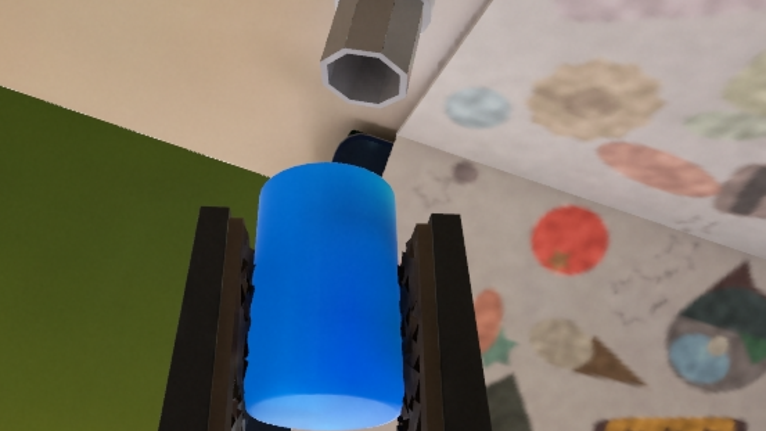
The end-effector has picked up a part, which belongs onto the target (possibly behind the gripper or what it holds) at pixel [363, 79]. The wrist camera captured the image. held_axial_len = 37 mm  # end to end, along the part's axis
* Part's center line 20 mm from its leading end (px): (325, 305)
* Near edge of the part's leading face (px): (335, 161)
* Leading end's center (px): (327, 199)

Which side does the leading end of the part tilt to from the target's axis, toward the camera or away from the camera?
Away

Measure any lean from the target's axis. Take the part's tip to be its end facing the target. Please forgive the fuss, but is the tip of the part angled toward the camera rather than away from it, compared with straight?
No
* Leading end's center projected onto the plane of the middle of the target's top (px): (362, 69)

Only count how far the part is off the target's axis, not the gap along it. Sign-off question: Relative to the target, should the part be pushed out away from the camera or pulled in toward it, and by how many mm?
Out away from the camera, 3 mm

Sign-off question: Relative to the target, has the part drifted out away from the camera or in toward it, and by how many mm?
In toward the camera, 3 mm

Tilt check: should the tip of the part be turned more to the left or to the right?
right
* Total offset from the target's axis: 3 mm
